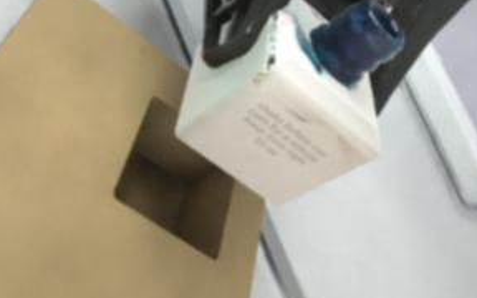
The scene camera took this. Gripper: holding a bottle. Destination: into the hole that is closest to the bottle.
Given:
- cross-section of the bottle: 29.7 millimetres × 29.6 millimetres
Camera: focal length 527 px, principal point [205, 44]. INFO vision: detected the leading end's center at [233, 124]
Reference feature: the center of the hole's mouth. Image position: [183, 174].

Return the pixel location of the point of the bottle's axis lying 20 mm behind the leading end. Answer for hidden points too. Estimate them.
[300, 79]
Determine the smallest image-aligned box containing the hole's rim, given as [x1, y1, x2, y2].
[111, 94, 239, 262]
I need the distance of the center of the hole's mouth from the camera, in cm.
13.5 cm
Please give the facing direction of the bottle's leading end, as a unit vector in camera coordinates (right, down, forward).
[-0.65, 0.54, 0.53]
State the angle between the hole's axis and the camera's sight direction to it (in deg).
43 deg
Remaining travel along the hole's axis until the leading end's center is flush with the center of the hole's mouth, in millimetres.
21.6 mm
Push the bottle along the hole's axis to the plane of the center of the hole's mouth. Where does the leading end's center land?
[177, 157]
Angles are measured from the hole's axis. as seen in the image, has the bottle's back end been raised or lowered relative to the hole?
it's been raised.
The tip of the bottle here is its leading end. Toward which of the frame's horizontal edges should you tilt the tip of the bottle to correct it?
Toward the top edge
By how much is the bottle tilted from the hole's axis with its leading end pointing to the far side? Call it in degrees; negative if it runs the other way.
-5
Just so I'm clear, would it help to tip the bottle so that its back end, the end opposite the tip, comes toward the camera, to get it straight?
Yes
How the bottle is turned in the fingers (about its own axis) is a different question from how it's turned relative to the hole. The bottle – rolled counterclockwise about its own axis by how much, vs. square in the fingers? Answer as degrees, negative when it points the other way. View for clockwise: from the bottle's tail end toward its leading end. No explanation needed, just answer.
0
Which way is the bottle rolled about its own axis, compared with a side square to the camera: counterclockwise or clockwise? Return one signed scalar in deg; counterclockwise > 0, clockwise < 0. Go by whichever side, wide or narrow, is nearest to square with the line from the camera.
32
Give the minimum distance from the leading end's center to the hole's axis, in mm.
4.5 mm
